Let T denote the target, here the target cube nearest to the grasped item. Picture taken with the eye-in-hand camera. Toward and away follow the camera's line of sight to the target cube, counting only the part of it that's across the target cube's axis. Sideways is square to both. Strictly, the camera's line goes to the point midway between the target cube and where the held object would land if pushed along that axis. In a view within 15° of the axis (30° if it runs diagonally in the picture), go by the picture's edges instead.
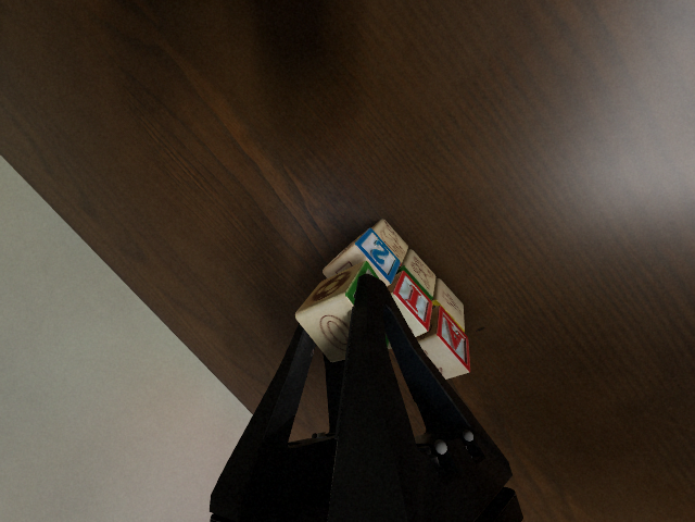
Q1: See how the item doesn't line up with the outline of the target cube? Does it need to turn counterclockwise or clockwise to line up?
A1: counterclockwise
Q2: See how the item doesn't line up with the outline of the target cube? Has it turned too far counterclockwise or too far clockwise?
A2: clockwise
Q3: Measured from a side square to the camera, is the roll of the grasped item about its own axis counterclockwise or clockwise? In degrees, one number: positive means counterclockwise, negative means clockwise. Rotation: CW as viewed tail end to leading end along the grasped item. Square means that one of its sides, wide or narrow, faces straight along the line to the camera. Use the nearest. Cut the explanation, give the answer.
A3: -33
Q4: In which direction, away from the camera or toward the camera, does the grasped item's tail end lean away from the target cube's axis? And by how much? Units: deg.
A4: away, 1°
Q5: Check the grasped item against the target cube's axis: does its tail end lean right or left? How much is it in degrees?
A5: right, 3°
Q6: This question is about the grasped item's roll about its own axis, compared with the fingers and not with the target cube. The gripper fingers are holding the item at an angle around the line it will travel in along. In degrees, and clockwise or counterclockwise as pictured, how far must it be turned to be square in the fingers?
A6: 2 degrees, counterclockwise
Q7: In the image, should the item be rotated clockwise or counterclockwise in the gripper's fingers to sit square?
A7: counterclockwise
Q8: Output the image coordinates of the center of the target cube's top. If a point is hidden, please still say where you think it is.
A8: (354,278)
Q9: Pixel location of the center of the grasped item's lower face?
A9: (358,293)
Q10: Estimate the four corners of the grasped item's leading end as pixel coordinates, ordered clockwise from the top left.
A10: (321,280), (366,258), (398,306), (352,322)
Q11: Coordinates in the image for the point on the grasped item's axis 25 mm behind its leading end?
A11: (341,325)
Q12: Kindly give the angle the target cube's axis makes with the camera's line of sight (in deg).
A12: 36°
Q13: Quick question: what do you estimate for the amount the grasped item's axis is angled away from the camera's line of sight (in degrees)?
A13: 39°
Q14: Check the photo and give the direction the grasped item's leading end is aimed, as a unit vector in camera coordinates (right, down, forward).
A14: [0.34, -0.45, 0.83]
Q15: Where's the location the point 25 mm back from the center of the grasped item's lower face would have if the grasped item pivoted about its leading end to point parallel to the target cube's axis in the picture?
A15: (339,322)
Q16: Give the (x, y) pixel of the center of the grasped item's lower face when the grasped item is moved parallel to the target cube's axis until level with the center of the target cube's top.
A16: (364,283)
